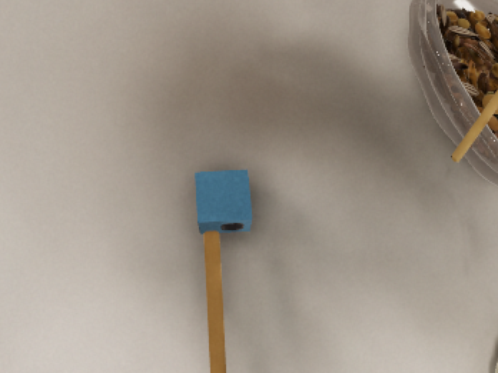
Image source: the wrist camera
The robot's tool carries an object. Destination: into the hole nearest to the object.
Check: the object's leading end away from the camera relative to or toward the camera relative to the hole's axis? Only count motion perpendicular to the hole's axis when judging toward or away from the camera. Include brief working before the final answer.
Leading end at (211, 232), hole at (232, 226)
Gap along the axis ≈ 3.2 mm
Pushed straight in, it lands at (211, 225)
Its miss has a component of 2.5 px toward the camera
Scale that way ≈ 0.7 px/mm
Offset = 2.5 / 0.7 = 3.6 mm
So: Toward
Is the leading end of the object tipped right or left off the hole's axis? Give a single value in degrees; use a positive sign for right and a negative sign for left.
0
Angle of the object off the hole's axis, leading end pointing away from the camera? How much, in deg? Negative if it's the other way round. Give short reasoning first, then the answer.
If it were straight, the object would be seen about 72° from end-on
It's seen about 76° from end-on
Its tail end leans 76 - 72 = 4° away from the camera, so its leading end points toward the camera
So: -4
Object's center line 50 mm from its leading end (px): (217, 346)
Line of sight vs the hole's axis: 72°
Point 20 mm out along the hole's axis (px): (235, 269)
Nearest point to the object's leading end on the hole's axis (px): (232, 233)
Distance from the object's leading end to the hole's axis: 10.1 mm
